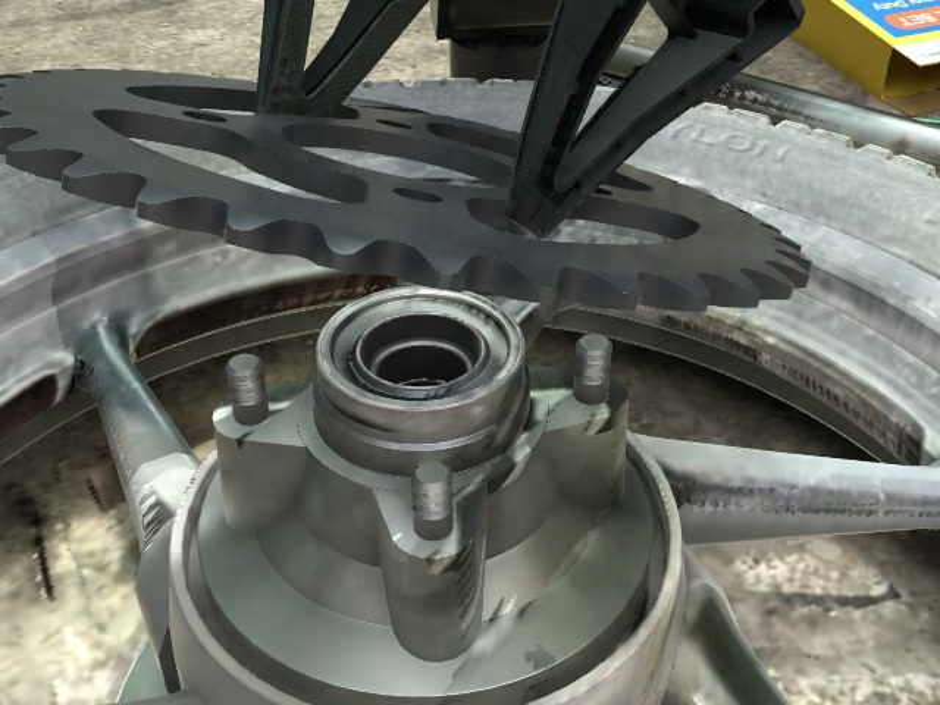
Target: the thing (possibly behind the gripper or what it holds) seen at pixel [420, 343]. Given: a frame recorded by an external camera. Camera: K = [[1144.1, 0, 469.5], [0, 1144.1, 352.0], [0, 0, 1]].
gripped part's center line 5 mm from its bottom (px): [403, 158]
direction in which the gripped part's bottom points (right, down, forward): [-0.20, 0.93, 0.31]
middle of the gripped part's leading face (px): [399, 178]
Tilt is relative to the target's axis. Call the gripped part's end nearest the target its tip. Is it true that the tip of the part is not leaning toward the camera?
No
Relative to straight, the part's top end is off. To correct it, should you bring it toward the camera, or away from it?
toward
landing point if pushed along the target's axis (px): [407, 342]
